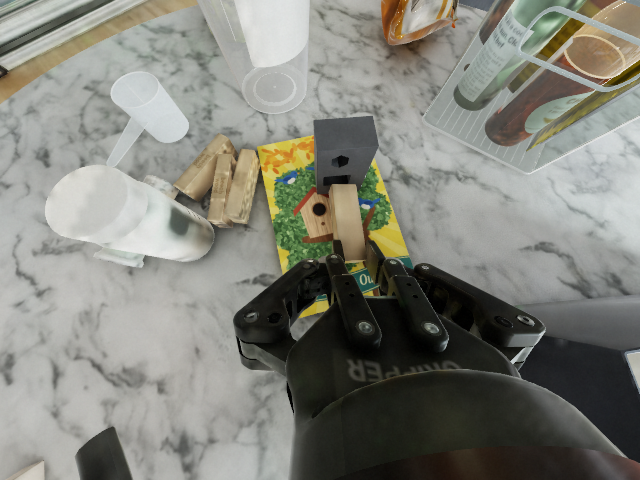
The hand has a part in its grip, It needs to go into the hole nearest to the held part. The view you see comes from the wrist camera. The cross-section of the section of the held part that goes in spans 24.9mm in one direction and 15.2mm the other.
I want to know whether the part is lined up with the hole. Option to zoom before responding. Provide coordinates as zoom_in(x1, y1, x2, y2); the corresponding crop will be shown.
zoom_in(250, 160, 410, 320)
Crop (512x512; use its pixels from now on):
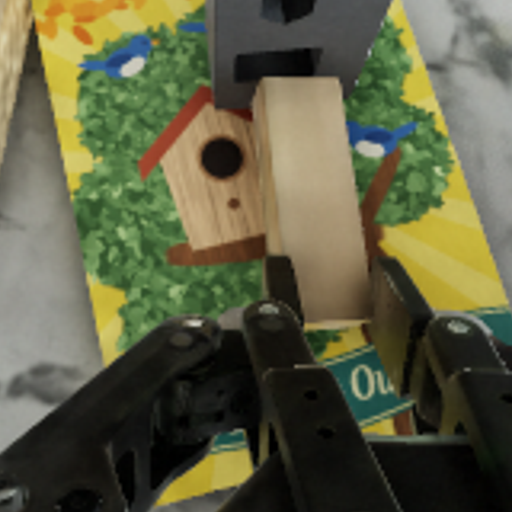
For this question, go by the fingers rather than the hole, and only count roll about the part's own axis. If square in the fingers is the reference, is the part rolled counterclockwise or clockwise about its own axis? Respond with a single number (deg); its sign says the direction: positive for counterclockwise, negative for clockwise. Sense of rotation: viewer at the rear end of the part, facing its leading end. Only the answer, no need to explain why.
-9
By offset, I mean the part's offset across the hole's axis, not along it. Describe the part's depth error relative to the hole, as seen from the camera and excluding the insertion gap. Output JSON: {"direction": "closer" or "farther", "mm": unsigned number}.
{"direction": "farther", "mm": 8}
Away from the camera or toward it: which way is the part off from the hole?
away
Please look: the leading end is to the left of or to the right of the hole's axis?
right
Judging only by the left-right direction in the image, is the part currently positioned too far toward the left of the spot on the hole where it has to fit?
No
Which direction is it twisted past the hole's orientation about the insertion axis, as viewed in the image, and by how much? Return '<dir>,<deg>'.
clockwise,9
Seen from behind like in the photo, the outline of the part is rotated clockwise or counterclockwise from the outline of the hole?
clockwise
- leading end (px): (294, 89)
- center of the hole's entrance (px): (276, 65)
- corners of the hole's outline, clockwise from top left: (235, 54), (323, 46), (314, 75), (233, 82)
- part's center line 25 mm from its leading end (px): (304, 163)
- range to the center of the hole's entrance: 19.2 cm
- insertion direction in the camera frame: [-0.10, -0.97, 0.23]
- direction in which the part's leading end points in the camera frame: [-0.09, -0.96, 0.26]
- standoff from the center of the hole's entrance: 4 mm
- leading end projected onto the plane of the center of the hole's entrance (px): (292, 76)
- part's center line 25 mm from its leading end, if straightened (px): (304, 163)
